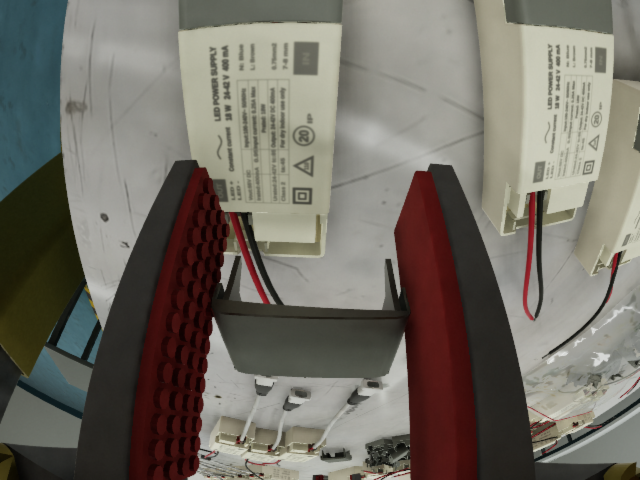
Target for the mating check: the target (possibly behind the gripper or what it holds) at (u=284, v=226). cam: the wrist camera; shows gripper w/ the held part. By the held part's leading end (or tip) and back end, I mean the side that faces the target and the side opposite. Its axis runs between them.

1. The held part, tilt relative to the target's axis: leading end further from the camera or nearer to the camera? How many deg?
further, 1°
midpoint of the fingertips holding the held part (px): (312, 204)
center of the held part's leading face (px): (312, 290)
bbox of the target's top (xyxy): [251, 209, 316, 243]
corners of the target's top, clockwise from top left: (251, 209), (316, 210), (315, 243), (255, 241)

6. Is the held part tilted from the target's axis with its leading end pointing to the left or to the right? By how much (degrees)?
right, 1°

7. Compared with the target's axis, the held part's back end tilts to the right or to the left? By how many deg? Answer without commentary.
left, 1°
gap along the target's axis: 26.3 mm
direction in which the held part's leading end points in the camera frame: [0.02, -0.61, 0.79]
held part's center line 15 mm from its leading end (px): (310, 341)
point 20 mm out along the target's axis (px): (277, 271)
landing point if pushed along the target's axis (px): (314, 227)
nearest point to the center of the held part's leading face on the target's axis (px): (275, 289)
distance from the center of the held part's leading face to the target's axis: 9.4 mm
